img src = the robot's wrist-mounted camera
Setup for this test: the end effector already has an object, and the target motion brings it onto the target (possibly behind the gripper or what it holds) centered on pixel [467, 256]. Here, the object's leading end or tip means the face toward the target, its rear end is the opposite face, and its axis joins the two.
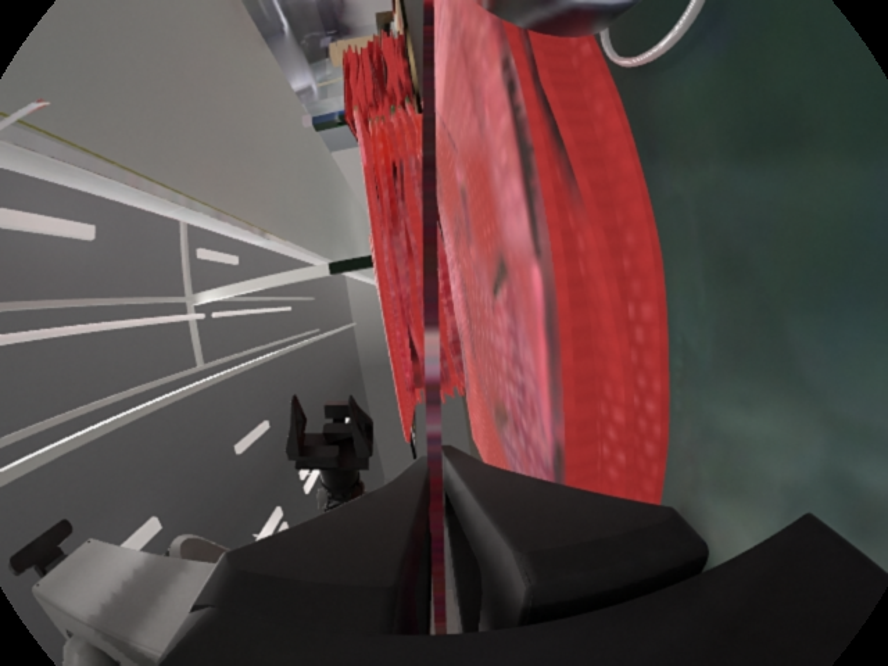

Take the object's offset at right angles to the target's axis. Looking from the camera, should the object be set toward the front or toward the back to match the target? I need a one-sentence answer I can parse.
It should be set toward the back.
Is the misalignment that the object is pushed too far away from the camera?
No
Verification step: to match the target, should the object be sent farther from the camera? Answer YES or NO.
YES
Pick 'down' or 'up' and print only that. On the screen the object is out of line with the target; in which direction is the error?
down
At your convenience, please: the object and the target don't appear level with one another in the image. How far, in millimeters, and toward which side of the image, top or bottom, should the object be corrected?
Toward the top, 31.4 mm
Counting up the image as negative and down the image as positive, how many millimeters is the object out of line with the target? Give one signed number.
+31.4 mm
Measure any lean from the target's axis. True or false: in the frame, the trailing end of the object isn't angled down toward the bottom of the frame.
True
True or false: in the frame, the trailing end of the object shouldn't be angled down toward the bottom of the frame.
False
